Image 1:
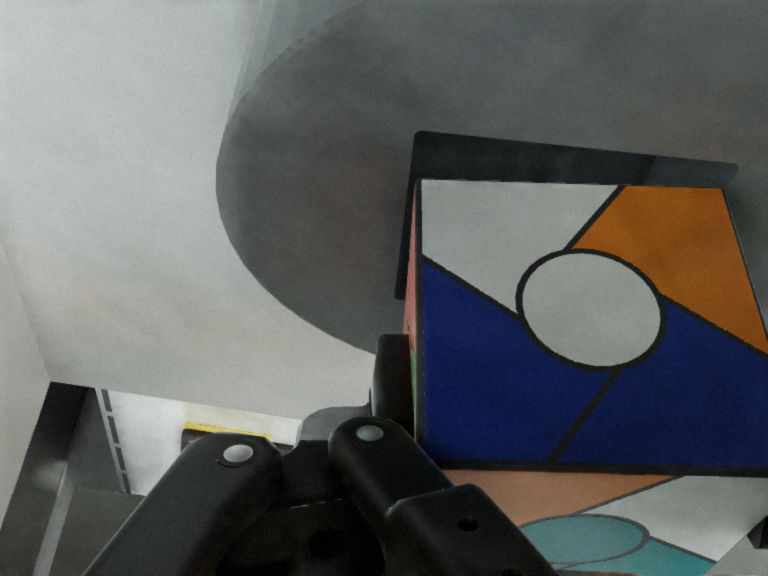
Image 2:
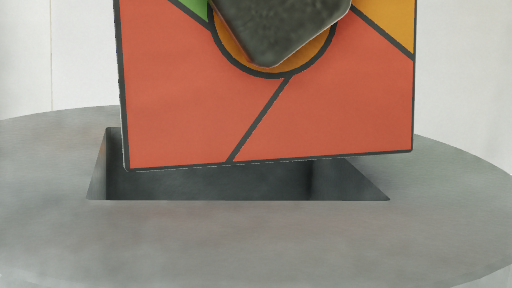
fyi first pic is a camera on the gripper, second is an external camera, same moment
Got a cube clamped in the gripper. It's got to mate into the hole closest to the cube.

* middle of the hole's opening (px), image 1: (542, 241)
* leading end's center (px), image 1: (543, 274)
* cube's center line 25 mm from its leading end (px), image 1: (555, 377)
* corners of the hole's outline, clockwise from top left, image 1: (414, 129), (741, 164), (638, 325), (393, 299)
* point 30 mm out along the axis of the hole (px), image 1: (544, 369)
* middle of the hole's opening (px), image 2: (226, 157)
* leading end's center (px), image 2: (248, 137)
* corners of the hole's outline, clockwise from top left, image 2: (106, 126), (315, 131), (392, 200), (84, 200)
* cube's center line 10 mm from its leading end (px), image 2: (247, 95)
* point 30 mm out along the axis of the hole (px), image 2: (233, 28)
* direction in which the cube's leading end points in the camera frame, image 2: [0.02, 0.98, 0.19]
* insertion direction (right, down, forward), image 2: [-0.06, 0.97, 0.25]
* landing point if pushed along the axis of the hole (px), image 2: (247, 157)
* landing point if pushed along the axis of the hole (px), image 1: (542, 255)

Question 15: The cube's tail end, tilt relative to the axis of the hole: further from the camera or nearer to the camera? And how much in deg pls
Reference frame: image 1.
3° nearer

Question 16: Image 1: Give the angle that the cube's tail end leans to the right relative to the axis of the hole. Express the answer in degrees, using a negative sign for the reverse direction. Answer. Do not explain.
5

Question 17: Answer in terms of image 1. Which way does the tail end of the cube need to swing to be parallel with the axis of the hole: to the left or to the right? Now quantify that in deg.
5° left

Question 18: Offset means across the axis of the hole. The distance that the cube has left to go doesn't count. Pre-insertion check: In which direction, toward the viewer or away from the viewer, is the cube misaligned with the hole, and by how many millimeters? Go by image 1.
Away from the viewer, 5 mm

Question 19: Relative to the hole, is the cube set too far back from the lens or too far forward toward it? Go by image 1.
Too far back from the lens, 5 mm.

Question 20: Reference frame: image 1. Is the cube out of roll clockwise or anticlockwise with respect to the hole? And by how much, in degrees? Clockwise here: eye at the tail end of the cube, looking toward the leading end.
2° anticlockwise

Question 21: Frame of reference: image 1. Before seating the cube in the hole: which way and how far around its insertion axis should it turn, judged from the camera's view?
clockwise 2°
